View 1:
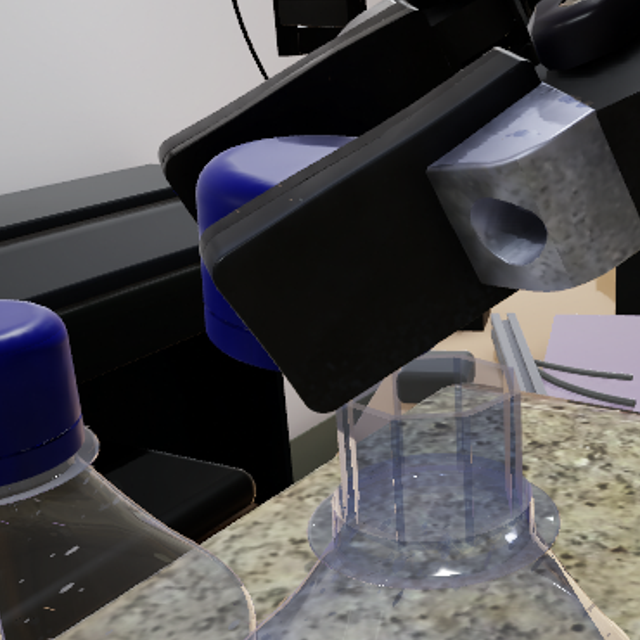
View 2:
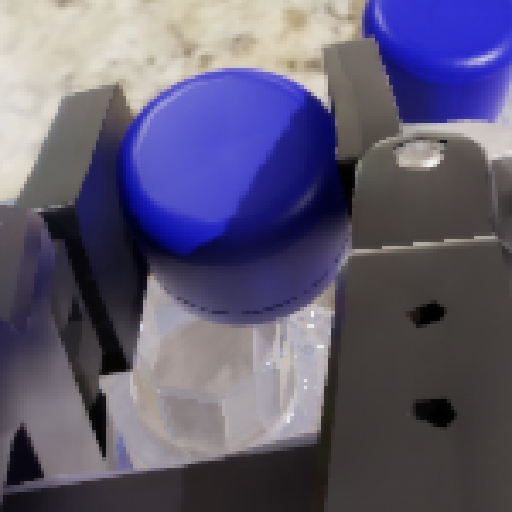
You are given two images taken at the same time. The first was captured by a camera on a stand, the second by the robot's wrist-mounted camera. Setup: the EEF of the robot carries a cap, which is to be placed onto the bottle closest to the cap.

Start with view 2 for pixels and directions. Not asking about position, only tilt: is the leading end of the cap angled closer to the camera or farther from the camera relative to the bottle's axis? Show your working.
Leading end at (248, 232)
20 mm back along its center line: (224, 149)
If it were straight, that would be at (243, 142)
The difference has a component of 4.6 px closer to the camera
At about 6.38 px/mm, that's 4.6 / 6.38 = 0.7 mm
Its top leans asin(0.7 / 20) = 2° that way, so its leading end points farther from the camera
Answer: Farther
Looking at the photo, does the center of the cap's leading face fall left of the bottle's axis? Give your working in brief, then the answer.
Leading end at (248, 232), bottle at (207, 325)
Gap along the axis ≈ 7.1 mm
Pushed straight on, it lands at (250, 258)
Its miss has a component of 48.6 px right
Scale that way ≈ 6.99 px/mm
Offset = 48.6 / 6.99 = 7.0 mm
Answer: No
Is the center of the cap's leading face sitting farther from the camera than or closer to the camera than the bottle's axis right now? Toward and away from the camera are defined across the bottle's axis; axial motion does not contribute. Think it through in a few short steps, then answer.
View 2: leading end at (248, 232), bottle at (207, 325)
View 1: leading end at (327, 324), bottle at (427, 384)
Let g be the gap along the axis, d the offset away from view 2's camera, and s the offset to the right in view 2
s ≈ 7.0 mm
In view 2 it looks 12.1 mm out along the axis: 0.47 g + 0.88 d - 0.05 s = 12.1
In view 1 it looks 7.9 mm out along the axis: 0.94 g - 0.1 d + 0.33 s = 7.9
Solving: g = 7.1 mm, d = 10.4 mm
Answer: Farther
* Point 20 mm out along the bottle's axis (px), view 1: (419, 222)
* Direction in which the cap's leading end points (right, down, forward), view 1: [-0.05, 0.89, 0.46]
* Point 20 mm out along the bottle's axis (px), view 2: (196, 249)
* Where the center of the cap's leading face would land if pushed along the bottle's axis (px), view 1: (332, 378)
